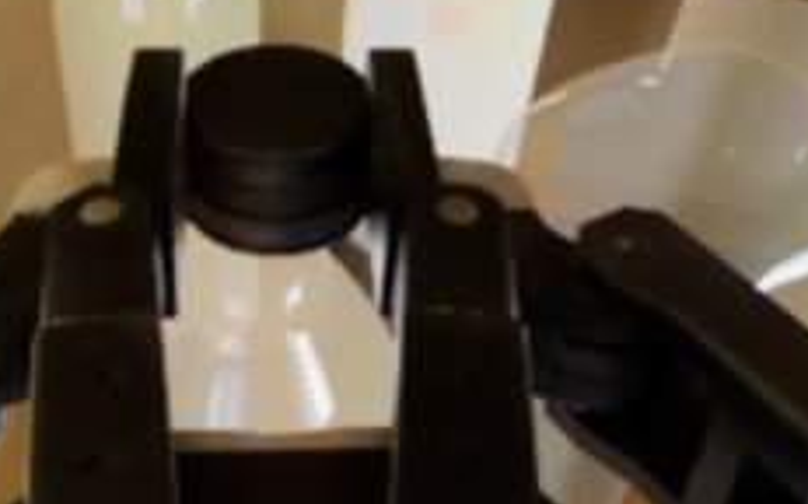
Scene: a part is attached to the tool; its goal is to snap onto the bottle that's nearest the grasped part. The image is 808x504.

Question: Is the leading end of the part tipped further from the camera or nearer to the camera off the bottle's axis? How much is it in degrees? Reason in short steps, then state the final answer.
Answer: If it were straight, the part would be seen about 44° from end-on
It's seen about 50° from end-on
Its top leans 50 - 44 = 6° further from the camera, so its leading end points nearer to the camera
Answer: 6 degrees nearer
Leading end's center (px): [275, 193]
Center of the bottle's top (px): [253, 200]
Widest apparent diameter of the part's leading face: 189 px
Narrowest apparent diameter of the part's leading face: 121 px
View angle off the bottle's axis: 43 degrees
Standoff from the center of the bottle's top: 3.6 mm
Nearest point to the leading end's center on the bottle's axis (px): [253, 184]
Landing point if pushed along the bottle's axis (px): [275, 208]
